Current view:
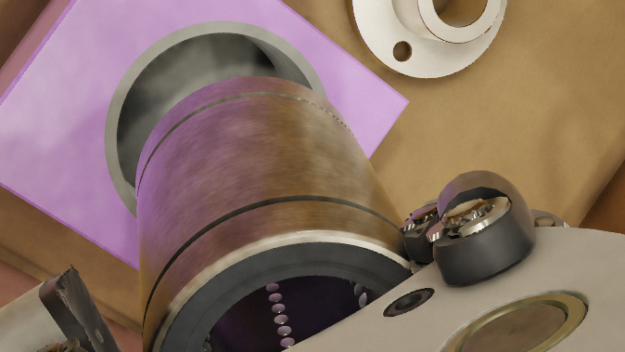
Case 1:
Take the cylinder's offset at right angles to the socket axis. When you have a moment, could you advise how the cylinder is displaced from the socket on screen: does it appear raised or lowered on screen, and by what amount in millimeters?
Lowered, 4 mm
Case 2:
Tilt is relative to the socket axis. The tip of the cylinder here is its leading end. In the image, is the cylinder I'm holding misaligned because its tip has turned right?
Yes
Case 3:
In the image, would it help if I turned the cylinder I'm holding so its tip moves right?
No
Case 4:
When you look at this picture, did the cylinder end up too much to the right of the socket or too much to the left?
left
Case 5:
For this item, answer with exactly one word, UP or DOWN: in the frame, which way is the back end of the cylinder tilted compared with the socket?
DOWN
